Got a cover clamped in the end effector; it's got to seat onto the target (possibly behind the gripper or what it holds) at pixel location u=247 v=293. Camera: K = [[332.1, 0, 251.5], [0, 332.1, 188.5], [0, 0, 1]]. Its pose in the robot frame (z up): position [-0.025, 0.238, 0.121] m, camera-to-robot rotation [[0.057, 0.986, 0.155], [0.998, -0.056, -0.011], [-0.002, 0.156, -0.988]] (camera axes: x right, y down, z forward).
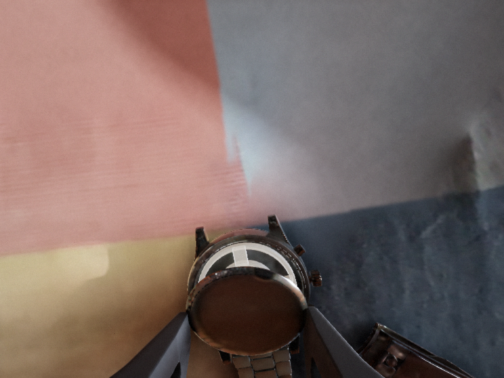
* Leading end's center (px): [246, 311]
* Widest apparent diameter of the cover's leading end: 120 px
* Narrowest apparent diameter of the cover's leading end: 86 px
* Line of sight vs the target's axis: 26.5°
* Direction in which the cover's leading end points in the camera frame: [0.02, -0.46, 0.89]
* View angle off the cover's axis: 47.6°
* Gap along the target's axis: 11 mm
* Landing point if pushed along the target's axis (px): [247, 296]

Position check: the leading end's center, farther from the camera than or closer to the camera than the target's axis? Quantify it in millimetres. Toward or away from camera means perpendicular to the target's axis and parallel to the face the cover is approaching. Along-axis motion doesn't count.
1 mm farther

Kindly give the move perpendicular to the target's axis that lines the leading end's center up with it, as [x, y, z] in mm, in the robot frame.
[-1.0, 0.0, 0.0]

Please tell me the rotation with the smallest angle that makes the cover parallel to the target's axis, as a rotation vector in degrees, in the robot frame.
[-2, -18, 0]

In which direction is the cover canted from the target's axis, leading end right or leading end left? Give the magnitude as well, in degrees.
0.3° right

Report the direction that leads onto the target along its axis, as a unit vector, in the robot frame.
[0.00, 0.00, -1.00]

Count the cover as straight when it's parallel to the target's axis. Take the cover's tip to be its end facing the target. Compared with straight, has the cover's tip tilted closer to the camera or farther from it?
Closer to the camera.

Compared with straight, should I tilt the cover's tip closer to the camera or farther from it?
Farther from the camera.
